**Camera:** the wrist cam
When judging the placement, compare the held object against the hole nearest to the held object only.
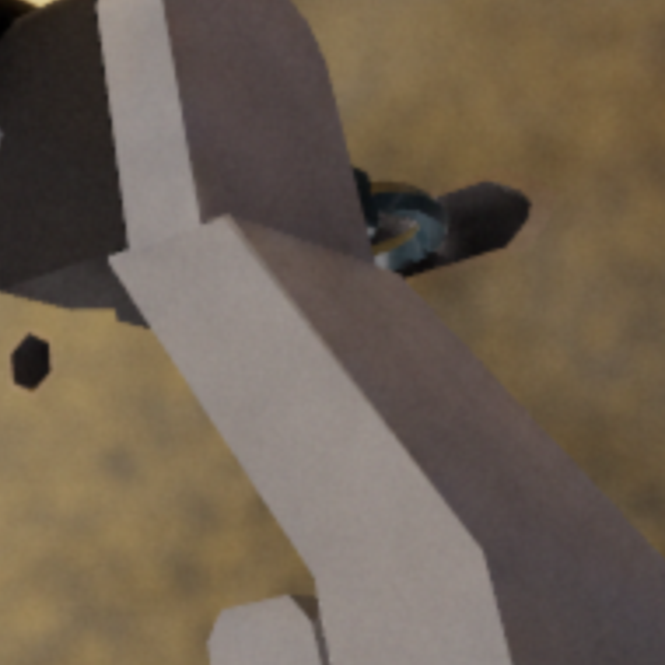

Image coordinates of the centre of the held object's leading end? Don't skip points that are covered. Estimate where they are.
(392, 260)
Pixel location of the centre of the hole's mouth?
(433, 233)
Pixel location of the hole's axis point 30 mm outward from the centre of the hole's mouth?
(279, 160)
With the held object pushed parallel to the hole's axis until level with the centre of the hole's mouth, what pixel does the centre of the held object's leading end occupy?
(446, 284)
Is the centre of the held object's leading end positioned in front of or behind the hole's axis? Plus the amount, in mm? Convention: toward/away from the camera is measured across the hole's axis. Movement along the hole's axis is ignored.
in front, 3.3 mm
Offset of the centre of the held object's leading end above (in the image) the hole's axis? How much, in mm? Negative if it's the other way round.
-4.1
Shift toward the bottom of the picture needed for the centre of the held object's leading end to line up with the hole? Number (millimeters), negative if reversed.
-4.1
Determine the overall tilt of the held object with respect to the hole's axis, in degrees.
1.5°
